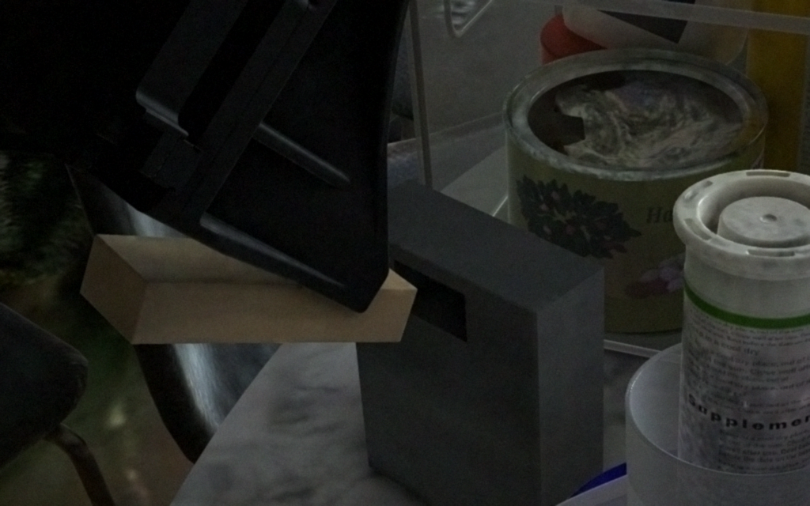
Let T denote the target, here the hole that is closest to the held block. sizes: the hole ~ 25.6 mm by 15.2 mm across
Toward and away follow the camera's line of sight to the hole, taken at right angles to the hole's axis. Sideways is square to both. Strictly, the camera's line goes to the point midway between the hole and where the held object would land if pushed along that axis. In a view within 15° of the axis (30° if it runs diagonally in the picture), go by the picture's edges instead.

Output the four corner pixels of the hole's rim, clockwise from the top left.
[393, 259], [464, 294], [467, 342], [397, 305]
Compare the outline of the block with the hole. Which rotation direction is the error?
Clockwise
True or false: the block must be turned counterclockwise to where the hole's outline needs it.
True
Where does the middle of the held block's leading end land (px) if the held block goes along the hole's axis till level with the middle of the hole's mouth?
[437, 257]
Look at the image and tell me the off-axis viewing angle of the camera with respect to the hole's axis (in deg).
56°
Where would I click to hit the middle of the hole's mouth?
[429, 300]
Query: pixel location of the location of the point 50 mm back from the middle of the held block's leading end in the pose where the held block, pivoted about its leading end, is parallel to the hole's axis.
[223, 391]
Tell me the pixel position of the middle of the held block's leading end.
[379, 293]
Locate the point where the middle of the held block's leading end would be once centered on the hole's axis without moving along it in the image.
[373, 336]
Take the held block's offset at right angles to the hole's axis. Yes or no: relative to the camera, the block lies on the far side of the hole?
No
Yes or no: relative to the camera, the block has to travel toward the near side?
No
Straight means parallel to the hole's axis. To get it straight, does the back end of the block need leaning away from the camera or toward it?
Away from the camera
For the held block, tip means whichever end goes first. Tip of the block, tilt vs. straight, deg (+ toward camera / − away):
-13°
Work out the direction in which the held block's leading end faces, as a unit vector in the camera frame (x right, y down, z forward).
[0.75, 0.03, 0.66]
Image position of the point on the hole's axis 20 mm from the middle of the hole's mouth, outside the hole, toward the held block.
[375, 336]
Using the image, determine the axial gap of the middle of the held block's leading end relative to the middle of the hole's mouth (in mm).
20.4 mm
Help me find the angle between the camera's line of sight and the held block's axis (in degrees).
50°
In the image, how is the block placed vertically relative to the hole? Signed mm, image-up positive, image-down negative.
+8.4 mm
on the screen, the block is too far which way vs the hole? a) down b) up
b
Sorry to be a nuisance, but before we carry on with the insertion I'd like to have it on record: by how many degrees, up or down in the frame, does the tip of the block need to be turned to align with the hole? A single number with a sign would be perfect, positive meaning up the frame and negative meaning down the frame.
+24°
